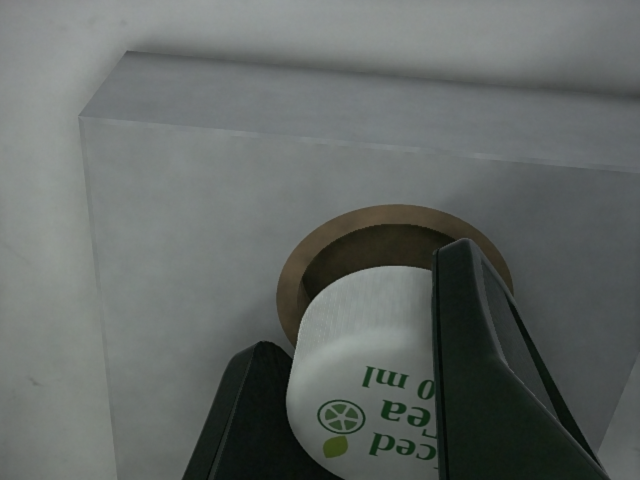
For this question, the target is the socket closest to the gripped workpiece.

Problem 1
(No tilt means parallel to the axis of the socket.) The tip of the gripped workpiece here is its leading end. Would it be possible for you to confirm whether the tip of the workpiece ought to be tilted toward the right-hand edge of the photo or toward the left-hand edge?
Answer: It ought to be tilted toward the left-hand edge.
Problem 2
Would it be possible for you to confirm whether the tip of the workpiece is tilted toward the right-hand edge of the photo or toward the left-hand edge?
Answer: It is tilted toward the right-hand edge.
